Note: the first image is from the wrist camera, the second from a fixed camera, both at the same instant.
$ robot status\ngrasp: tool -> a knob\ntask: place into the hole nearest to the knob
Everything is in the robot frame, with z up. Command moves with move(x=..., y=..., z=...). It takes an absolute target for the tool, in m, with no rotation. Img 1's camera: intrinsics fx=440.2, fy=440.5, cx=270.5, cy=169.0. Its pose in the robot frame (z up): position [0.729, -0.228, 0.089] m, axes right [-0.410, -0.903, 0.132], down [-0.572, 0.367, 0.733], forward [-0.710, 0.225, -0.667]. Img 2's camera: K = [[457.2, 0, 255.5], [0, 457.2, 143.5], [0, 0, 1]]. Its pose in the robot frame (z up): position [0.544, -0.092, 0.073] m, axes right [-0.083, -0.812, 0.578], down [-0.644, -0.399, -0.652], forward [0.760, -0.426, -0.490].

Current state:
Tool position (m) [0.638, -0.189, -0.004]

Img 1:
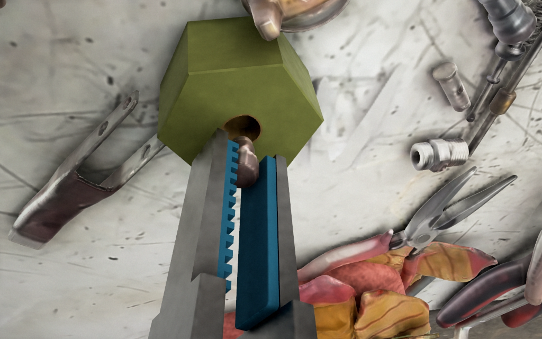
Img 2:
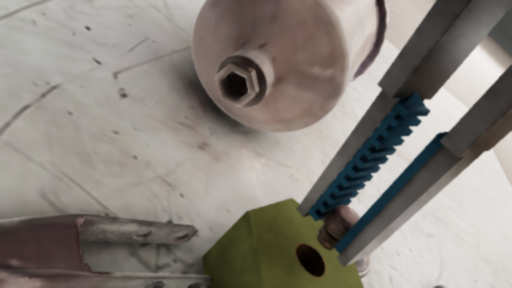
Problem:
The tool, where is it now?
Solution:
[0.638, -0.189, -0.004]
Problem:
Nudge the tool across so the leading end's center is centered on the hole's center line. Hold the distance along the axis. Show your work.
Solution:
Now at [0.638, -0.189, -0.004]
Move by [-0.002, 0.000, 0.000]
x: 0.638 - 0.002 = 0.636
y: -0.189 + 0.000 = -0.189
z: -0.004 + 0.000 = -0.004
So: move(x=0.636, y=-0.189, z=-0.004)
